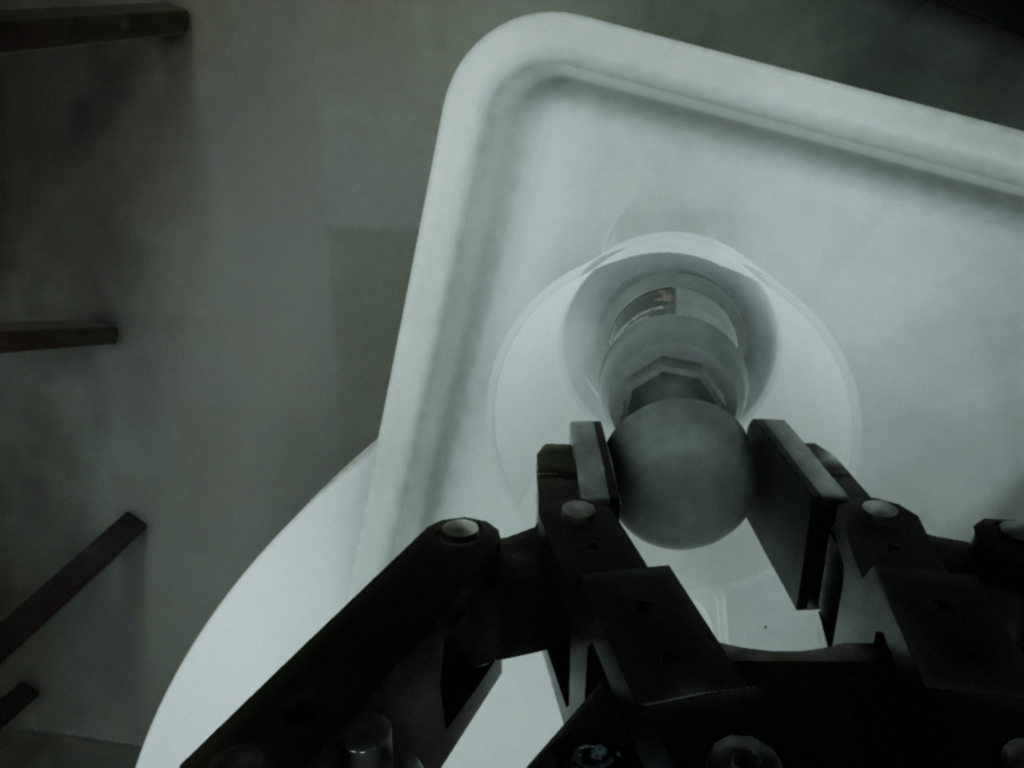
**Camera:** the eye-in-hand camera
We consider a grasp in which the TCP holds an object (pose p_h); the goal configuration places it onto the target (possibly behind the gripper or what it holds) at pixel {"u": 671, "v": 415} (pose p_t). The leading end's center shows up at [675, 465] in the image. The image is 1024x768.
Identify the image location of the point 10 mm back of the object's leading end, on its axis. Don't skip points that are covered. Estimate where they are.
[684, 491]
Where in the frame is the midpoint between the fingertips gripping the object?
[671, 464]
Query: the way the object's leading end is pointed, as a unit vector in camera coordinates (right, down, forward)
[0.01, -0.42, 0.91]
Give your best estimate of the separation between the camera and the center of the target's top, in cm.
19.3 cm
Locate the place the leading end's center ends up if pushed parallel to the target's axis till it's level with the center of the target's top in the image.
[675, 422]
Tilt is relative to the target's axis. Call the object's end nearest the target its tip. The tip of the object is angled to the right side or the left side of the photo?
It is angled to the left side.
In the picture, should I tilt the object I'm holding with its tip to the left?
No
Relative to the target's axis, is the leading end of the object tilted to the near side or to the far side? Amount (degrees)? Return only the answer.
Near side, 7.8°
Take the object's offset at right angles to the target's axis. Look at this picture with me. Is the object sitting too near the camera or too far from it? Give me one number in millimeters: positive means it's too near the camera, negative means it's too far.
-1.7 mm
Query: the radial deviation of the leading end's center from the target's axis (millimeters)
2.0 mm
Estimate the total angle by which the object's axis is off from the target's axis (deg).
12.5°
